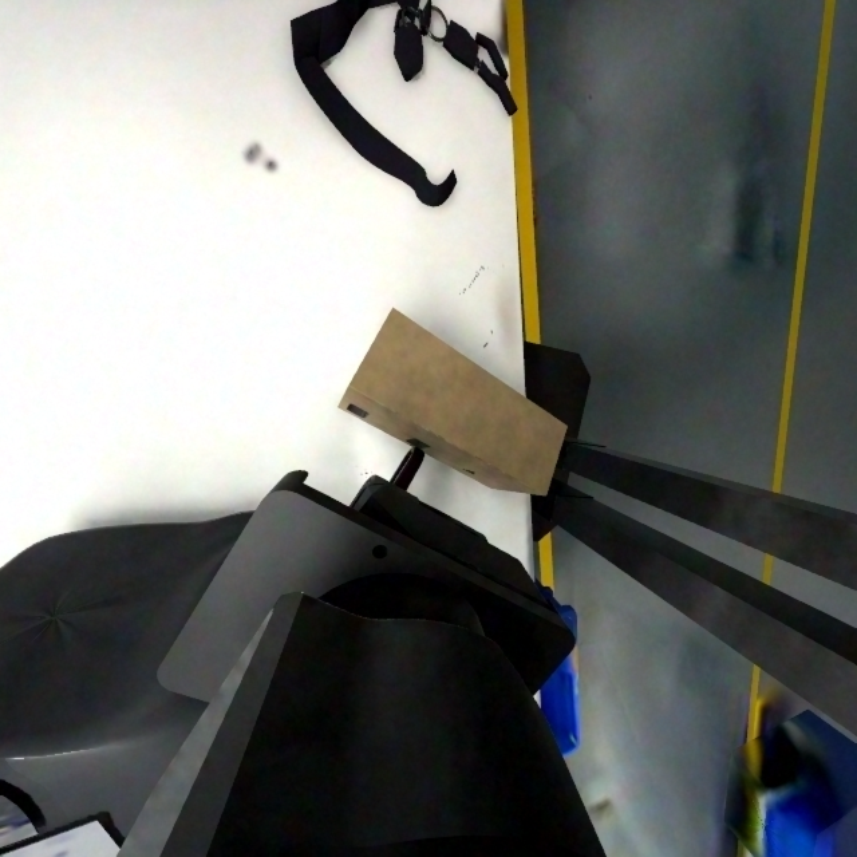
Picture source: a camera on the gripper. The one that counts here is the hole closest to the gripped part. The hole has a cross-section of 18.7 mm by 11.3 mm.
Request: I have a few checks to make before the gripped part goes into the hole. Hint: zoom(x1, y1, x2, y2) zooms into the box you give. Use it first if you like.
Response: zoom(350, 380, 490, 520)
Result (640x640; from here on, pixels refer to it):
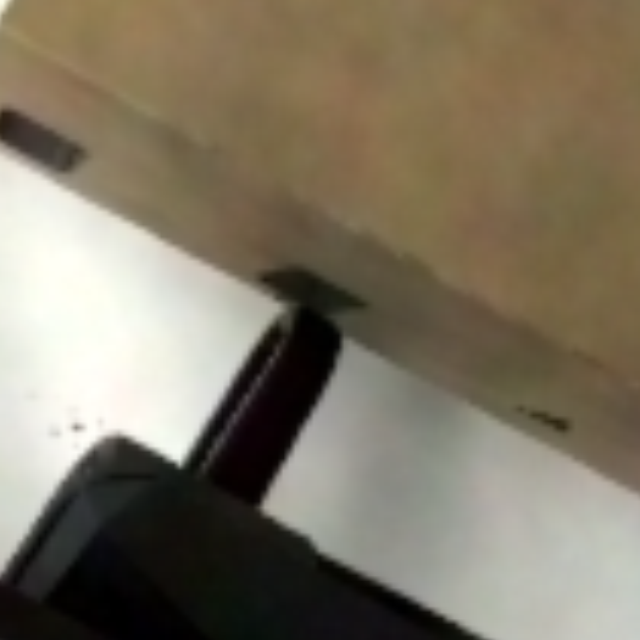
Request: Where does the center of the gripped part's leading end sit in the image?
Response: [319, 313]
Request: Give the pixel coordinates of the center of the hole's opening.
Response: [310, 291]
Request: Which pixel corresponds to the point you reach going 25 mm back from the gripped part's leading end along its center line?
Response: [224, 475]
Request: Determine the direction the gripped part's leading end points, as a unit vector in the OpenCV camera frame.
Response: [0.50, -0.85, 0.16]
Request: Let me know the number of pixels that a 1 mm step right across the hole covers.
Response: 7.4
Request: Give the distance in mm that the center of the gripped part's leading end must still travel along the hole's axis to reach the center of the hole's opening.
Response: 1.9 mm
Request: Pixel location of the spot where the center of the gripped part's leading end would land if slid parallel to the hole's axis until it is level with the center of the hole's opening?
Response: [325, 300]
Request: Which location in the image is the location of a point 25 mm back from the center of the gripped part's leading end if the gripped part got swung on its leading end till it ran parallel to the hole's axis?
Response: [242, 485]
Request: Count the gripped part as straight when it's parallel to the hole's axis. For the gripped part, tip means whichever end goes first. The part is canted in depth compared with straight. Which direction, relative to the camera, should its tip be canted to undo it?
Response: Away from the camera
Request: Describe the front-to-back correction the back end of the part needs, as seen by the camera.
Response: Leaning toward the camera
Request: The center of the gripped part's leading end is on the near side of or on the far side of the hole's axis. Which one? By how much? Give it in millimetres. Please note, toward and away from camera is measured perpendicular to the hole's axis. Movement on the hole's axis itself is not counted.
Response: Hard to tell from this view: probably between 9.0 mm to the near side and 8.0 mm to the far side. A closer look or another angle would help.
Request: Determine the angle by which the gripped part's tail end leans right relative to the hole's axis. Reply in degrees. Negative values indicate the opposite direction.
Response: -6
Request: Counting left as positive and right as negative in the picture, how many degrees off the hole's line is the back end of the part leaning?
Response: 6°
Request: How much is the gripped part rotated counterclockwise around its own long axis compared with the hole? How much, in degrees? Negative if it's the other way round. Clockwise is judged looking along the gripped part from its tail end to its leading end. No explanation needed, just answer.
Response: 1
